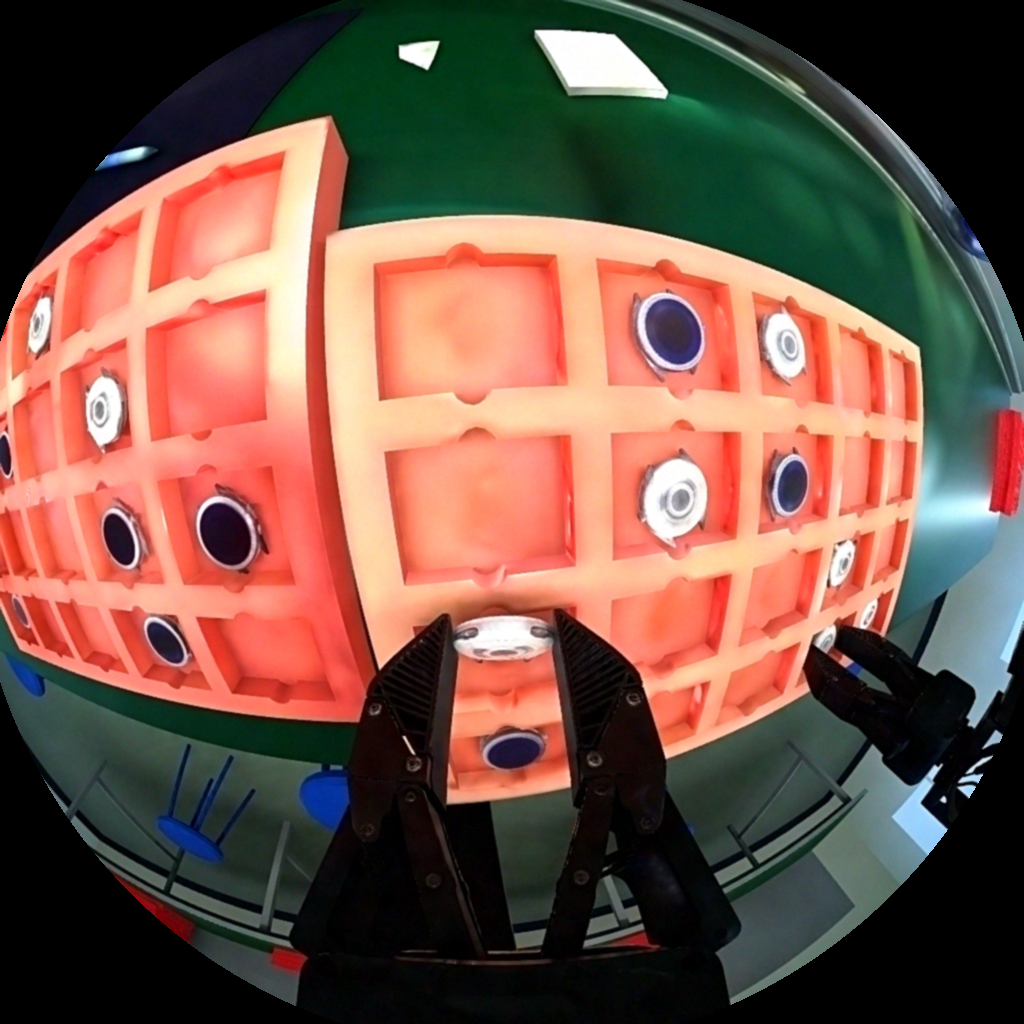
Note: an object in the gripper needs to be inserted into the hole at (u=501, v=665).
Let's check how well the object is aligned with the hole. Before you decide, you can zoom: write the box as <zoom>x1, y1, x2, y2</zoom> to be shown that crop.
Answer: <zoom>220, 360, 710, 850</zoom>
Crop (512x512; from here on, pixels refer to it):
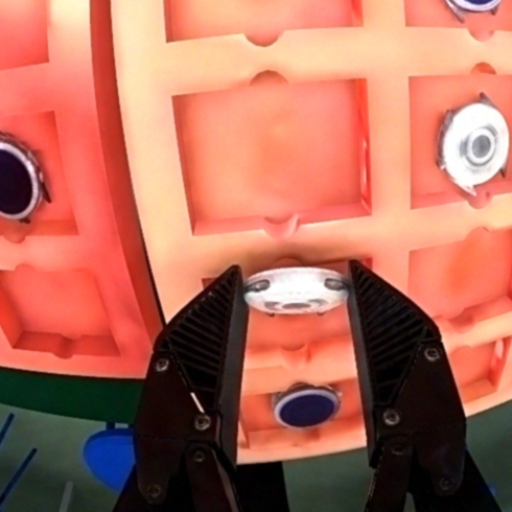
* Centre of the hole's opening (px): (293, 319)
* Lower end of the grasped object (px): (295, 282)
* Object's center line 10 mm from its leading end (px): (296, 305)
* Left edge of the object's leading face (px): (244, 283)
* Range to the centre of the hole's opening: 19.3 cm
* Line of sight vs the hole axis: 39°
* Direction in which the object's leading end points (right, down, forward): [-0.04, -0.80, 0.59]
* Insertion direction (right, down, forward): [-0.16, -0.25, 0.95]
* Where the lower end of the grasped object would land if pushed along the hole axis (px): (290, 260)
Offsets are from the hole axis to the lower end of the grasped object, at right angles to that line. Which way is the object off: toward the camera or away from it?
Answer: Toward the camera, 33.5 mm.
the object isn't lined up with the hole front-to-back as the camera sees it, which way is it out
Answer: forward, toward the camera
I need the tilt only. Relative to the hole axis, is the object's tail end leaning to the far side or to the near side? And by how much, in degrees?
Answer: 38° to the far side
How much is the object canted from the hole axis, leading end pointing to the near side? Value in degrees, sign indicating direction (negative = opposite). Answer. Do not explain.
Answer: 38
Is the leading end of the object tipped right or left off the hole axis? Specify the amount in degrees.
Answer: 11° right
